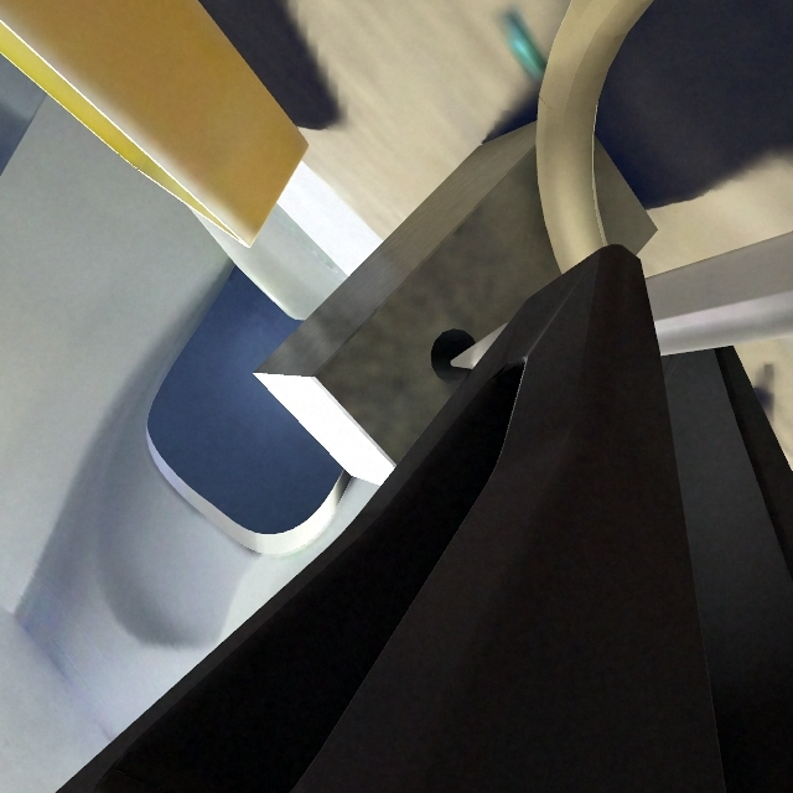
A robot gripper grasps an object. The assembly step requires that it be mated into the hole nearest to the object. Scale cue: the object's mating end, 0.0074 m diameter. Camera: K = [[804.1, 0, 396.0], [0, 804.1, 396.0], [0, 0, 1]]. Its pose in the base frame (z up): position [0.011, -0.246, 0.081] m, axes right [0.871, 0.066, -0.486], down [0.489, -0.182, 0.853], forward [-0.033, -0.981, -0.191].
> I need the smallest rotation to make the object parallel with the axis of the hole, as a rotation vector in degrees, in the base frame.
[3, -1, -7]

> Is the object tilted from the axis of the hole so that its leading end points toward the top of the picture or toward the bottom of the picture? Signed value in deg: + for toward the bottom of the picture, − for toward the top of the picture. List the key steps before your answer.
Leading end at [453, 362]
50 mm back along its center line: [682, 309]
If it were straight, that would be at [715, 367]
The difference has a component of 57.4 px toward the top of the picture
At about 10.64 px/mm, that's 57.4 / 10.64 = 5.4 mm
Its tail end leans asin(5.4 / 50) = 6° that way, so its leading end points toward the bottom of the picture
Answer: 6

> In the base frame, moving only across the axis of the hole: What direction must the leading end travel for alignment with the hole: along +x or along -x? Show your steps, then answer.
Move toward the bottom of the picture ≈ -0.9 mm, along [0.48, -0.23, 0.85]
Move to the far side ≈ 2.0 mm, along [0.77, -0.37, -0.53]
x: -0.9 × 0.48 + 2.0 × 0.77 = 1.1 mm
Answer: +x

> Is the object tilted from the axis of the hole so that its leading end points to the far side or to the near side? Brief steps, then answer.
Leading end at [453, 362]
50 mm back along its center line: [682, 309]
If it were straight, that would be at [715, 367]
The difference has a component of 31.4 px to the near side
At about 7.82 px/mm, that's 31.4 / 7.82 = 4.0 mm
Its tail end leans asin(4.0 / 50) = 5° that way, so its leading end points to the far side
Answer: far side

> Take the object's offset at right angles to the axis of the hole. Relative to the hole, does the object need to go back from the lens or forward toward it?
Back from the lens, 2.0 mm.

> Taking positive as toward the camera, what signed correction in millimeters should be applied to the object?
-2.0 mm

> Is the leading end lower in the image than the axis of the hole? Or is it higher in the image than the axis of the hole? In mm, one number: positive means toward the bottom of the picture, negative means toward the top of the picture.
0.9

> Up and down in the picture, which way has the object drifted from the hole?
Down
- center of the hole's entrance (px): [455, 356]
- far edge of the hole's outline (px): [479, 357]
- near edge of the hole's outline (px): [430, 356]
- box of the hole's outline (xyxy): [430, 329, 479, 384]
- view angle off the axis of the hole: 30°
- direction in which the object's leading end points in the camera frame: [-0.36, 0.06, 0.93]
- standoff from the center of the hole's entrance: 2.9 mm
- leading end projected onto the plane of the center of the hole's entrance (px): [444, 362]
